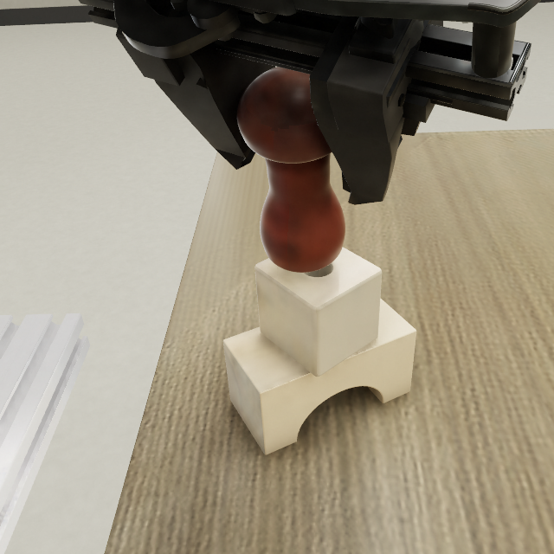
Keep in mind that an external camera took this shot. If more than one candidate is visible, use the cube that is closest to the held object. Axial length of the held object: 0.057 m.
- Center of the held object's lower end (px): (303, 242)
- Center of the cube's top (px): (318, 266)
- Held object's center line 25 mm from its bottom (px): (299, 181)
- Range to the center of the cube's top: 19.6 cm
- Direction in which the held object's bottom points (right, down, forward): [0.08, 0.62, 0.78]
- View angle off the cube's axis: 56°
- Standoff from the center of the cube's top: 11 mm
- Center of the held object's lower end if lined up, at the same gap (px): (317, 236)
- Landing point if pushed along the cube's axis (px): (304, 272)
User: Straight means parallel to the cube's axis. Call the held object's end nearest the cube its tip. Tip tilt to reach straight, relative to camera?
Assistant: 17° toward the camera.
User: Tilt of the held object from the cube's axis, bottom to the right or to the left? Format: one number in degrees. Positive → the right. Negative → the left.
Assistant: +1
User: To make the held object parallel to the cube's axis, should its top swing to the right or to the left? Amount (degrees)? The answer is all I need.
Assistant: 1° right
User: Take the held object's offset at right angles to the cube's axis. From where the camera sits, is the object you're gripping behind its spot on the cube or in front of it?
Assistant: In front
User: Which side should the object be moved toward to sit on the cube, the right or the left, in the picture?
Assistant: right
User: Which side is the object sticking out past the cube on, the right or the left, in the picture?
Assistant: left
